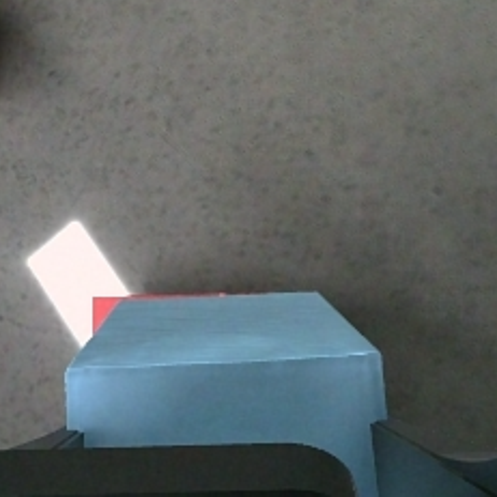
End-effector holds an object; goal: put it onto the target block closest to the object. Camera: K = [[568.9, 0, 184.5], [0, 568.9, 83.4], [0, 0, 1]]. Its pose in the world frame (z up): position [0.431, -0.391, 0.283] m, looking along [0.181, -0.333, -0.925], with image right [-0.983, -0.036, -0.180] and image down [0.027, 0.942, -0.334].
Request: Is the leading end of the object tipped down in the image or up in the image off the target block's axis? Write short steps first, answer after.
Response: Leading end at x=221, y=401
20 mm back along its center line: x=224, y=430
If it were straight, that would be at x=212, y=414
The difference has a component of 16.2 px down in the image
At about 4.32 px/mm, that's 16.2 / 4.32 = 3.7 mm
Its back end leans asin(3.7 / 20) = 11° that way, so its leading end points up in the image
So: Up
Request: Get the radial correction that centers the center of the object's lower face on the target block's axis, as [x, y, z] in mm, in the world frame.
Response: [16.0, 1.1, 0.0]
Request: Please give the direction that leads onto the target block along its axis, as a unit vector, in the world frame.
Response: [0.00, 0.00, -1.00]
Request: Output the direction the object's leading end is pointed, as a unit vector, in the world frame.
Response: [0.16, -0.18, -0.97]
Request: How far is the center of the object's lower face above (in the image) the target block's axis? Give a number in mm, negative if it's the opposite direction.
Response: +0.5
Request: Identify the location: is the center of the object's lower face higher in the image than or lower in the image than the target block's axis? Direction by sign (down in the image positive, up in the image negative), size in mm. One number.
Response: -0.5
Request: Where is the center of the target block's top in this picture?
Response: x=177, y=393
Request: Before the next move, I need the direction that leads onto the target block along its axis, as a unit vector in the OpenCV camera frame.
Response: [0.18, 0.33, 0.93]
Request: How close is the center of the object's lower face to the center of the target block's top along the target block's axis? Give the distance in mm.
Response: Hard to tell from nearly end-on: about 1 to 23 mm. A look from the side would help.
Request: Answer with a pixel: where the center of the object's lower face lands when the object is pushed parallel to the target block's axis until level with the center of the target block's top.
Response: x=226, y=393
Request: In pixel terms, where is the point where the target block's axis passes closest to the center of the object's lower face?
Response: x=169, y=401
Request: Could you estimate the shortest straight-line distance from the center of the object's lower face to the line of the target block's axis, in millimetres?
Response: 16.0 mm
